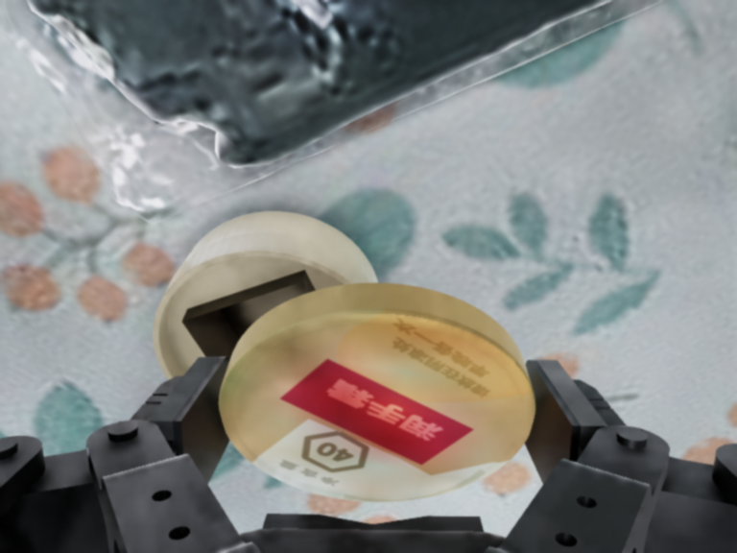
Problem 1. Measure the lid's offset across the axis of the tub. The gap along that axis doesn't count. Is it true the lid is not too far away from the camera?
Yes

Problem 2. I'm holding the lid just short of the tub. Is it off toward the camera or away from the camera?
It's off toward the camera.

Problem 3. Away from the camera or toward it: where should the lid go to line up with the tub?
Away from it

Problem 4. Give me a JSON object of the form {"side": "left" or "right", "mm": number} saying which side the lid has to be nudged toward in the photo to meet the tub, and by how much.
{"side": "left", "mm": 29.6}

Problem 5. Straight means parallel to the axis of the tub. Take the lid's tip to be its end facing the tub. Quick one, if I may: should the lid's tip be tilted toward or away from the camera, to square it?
Away
